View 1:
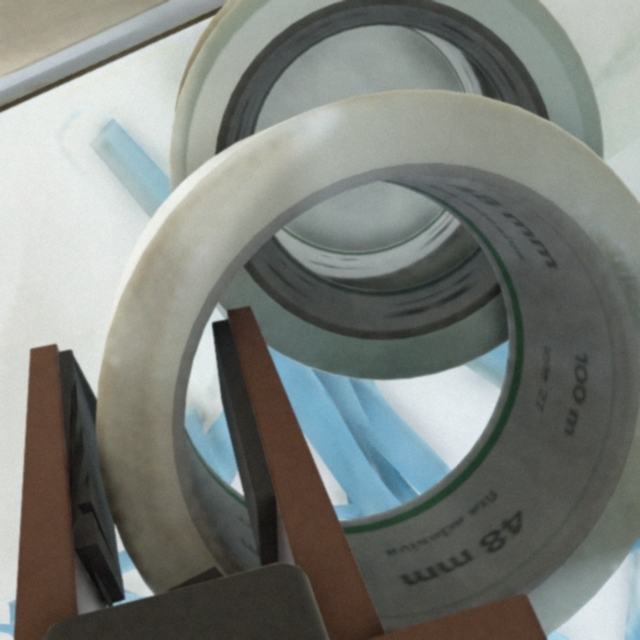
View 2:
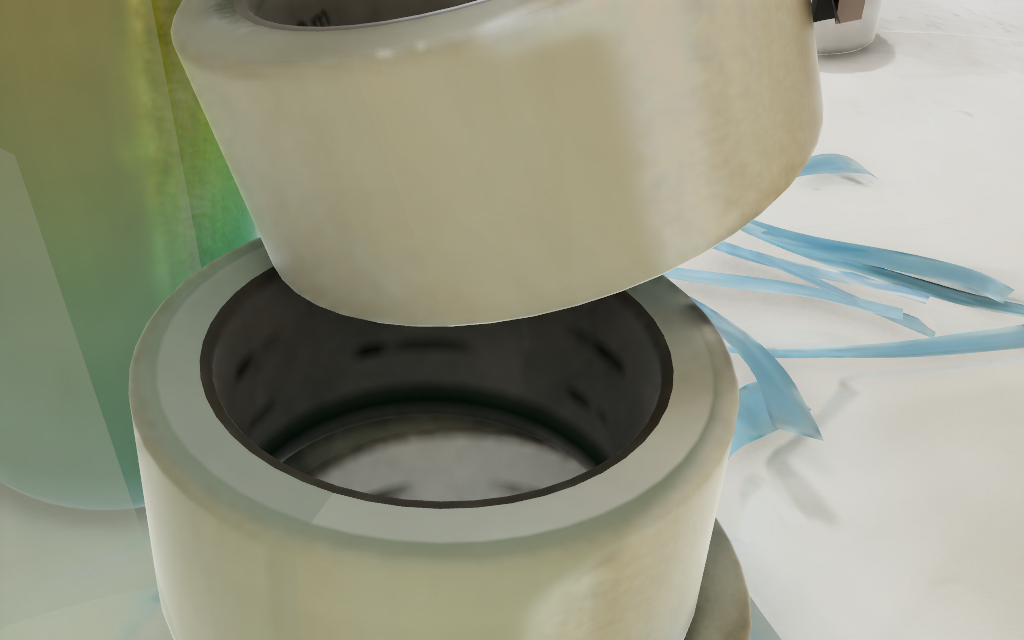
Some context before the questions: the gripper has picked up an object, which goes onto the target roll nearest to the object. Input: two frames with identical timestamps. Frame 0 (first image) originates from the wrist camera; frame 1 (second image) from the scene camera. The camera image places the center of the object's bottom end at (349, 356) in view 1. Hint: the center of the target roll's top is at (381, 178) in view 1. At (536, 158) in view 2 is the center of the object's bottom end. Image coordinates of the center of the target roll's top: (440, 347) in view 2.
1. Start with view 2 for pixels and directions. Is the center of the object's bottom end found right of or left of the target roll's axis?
Right
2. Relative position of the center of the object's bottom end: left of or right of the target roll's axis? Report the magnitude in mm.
Right, 15 mm
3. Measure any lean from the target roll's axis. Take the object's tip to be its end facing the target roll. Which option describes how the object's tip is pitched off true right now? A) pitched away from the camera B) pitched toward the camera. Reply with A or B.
A
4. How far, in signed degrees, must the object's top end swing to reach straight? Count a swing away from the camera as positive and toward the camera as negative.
+2°
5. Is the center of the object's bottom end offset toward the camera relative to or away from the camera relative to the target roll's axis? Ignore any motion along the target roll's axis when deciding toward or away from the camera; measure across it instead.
Away
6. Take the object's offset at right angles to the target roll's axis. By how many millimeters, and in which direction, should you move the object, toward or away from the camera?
36 mm toward the camera
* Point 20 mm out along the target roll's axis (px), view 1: (382, 186)
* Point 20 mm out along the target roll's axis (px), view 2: (444, 248)
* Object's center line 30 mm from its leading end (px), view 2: (494, 11)
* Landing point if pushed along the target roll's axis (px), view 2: (528, 249)
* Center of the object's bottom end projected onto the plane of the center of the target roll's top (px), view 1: (351, 330)
